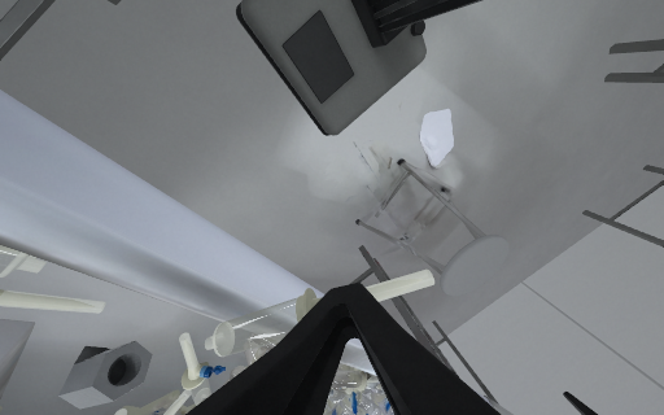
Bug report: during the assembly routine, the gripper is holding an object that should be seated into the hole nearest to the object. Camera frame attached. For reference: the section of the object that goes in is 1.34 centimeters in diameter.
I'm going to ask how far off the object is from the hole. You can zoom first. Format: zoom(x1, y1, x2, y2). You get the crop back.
zoom(30, 75, 370, 415)
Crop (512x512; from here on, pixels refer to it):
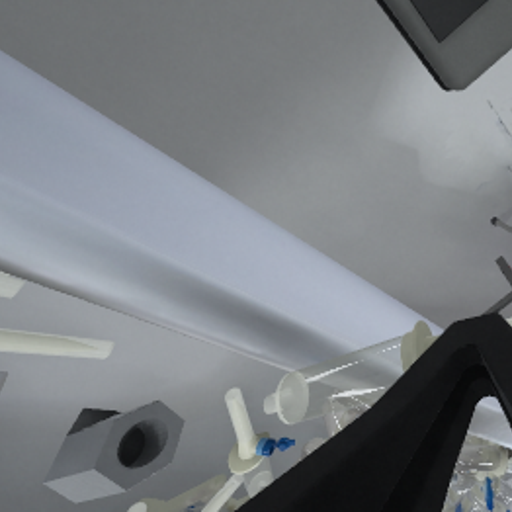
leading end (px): (269, 404)
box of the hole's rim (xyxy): [117, 418, 168, 468]
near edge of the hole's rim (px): (117, 450)
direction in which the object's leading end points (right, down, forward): [-0.94, 0.32, 0.08]
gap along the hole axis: 7.54 cm
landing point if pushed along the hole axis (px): (121, 448)
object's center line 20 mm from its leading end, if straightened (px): (321, 388)

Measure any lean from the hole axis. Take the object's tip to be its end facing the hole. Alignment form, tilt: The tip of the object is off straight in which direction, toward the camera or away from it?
The tip is off straight by 14° toward the camera.

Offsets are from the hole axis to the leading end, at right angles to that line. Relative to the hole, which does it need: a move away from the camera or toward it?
away
